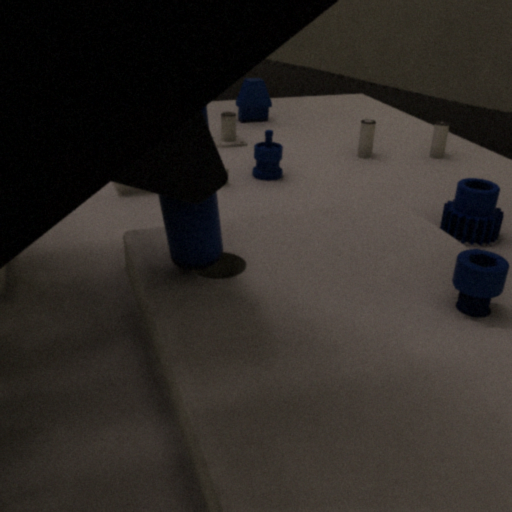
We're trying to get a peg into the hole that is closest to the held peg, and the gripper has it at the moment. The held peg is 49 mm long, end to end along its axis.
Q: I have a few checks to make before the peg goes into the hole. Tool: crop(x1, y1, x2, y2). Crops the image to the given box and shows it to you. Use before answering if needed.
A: crop(110, 140, 290, 320)
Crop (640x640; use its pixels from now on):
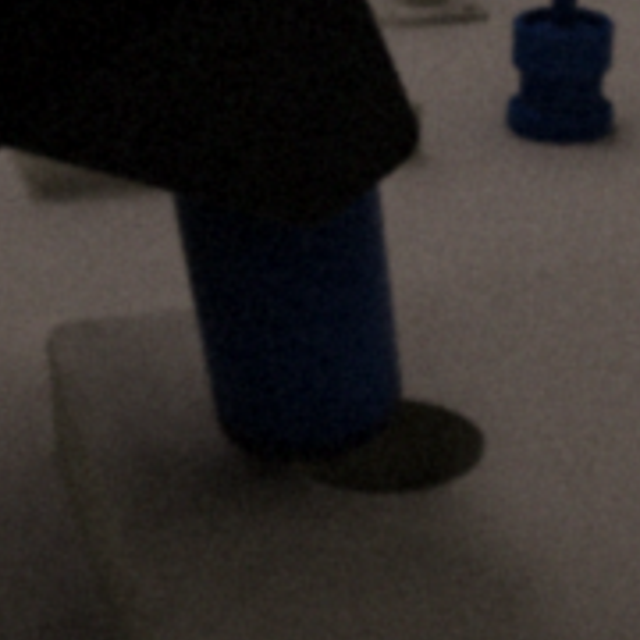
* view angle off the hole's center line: 61.8°
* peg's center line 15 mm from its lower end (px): (287, 262)
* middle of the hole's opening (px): (384, 442)
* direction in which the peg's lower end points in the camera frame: [0.05, 0.74, 0.67]
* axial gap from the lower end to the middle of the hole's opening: 2 mm

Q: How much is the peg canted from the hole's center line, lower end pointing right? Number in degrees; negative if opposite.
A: 5.6

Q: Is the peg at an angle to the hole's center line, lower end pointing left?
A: no

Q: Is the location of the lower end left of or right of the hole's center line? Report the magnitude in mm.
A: left, 6 mm
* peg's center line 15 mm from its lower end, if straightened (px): (306, 238)

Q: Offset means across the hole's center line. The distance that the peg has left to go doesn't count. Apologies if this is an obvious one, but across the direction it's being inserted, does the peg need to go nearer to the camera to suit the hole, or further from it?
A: nearer
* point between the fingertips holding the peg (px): (303, 111)

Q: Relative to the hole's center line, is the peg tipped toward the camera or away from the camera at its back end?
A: toward

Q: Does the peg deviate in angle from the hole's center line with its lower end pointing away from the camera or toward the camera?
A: away
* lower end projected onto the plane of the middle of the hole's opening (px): (310, 427)
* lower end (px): (309, 401)
